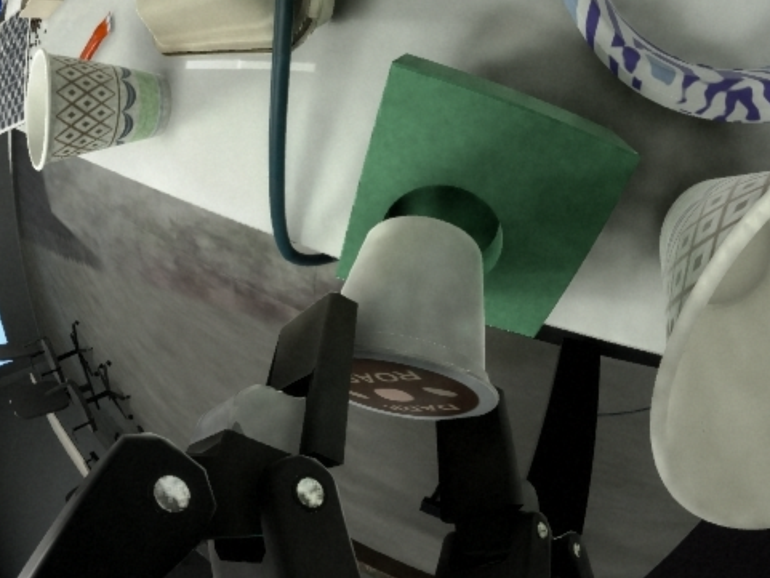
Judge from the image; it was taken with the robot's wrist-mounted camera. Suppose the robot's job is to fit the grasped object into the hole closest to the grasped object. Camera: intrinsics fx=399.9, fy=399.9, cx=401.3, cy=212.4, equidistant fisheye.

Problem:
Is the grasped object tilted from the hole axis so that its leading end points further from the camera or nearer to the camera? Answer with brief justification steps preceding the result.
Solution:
If it were straight, the grasped object would be seen about 34° from end-on
It's seen about 53° from end-on
Its back end leans 53 - 34 = 19° further from the camera, so its leading end points nearer to the camera
Answer: nearer
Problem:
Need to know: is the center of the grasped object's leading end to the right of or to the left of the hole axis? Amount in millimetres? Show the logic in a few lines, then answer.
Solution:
Leading end at (422, 256), hole at (441, 241)
Gap along the axis ≈ 15.5 mm
Pushed straight in, it lands at (427, 231)
Its miss has a component of 15.0 px to the left
Scale that way ≈ 2.9 px/mm
Offset = 15.0 / 2.9 = 5.2 mm
Answer: left, 5.2 mm
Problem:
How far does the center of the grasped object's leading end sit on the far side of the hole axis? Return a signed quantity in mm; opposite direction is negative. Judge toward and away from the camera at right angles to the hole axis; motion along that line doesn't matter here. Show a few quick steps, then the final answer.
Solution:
Leading end at (422, 256), hole at (441, 241)
Gap along the axis ≈ 15.5 mm
Pushed straight in, it lands at (427, 231)
Its miss has a component of 7.8 px nearer to the camera
Scale that way ≈ 2.48 px/mm
Offset = 7.8 / 2.48 = 3.1 mm
Answer: -3.1
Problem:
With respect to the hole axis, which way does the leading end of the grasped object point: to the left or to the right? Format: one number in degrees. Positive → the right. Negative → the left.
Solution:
1
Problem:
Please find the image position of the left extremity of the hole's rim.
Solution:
(380, 231)
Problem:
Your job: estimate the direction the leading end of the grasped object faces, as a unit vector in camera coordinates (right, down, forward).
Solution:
[0.18, -0.71, 0.68]
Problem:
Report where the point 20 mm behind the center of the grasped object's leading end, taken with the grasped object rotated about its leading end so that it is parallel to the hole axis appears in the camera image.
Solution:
(414, 297)
